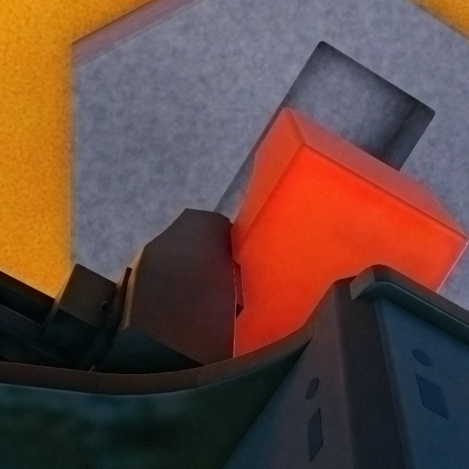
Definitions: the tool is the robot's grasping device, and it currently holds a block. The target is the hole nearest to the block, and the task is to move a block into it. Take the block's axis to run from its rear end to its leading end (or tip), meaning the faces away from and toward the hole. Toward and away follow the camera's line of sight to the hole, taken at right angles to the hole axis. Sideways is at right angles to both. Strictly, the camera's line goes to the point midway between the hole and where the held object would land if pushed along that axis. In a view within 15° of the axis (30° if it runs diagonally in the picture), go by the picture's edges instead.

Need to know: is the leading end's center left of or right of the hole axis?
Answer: Left

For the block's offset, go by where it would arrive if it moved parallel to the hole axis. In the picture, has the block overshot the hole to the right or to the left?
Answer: It has overshot to the left.

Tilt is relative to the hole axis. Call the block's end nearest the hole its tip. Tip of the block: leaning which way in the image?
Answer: Right

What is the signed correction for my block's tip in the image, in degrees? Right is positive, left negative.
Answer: -4°

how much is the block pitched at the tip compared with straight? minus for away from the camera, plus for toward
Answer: -5°

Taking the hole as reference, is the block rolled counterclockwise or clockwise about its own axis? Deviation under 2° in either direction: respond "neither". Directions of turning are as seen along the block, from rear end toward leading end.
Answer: neither

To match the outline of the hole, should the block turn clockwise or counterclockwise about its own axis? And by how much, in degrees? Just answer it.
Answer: 1° clockwise

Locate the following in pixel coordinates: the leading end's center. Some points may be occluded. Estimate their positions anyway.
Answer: (268, 288)

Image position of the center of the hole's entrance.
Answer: (303, 197)

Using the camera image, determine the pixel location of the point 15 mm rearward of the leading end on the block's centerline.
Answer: (275, 322)

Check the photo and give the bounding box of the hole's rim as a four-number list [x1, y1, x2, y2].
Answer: [166, 39, 437, 346]

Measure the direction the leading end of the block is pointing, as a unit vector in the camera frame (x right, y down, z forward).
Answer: [-0.14, -0.18, 0.97]

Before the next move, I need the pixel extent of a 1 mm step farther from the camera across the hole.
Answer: 4.5

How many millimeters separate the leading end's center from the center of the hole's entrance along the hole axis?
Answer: 32 mm

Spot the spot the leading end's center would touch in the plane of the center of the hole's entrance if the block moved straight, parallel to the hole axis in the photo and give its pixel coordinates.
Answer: (240, 226)

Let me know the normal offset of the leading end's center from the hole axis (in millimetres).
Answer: 14

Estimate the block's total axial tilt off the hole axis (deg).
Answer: 7
